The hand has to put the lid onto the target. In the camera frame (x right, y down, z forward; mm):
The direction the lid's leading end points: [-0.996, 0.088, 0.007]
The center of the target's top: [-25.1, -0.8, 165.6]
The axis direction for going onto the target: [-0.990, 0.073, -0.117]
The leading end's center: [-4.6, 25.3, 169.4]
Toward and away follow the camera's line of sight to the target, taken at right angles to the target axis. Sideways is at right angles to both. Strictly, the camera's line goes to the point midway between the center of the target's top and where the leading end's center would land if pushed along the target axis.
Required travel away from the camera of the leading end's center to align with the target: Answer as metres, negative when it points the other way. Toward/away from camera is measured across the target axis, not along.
-0.003
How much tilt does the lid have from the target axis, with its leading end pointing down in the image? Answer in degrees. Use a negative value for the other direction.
0
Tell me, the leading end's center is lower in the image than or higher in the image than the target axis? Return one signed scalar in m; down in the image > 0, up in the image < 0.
0.027
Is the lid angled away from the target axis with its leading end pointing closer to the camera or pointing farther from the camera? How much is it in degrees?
farther, 7°
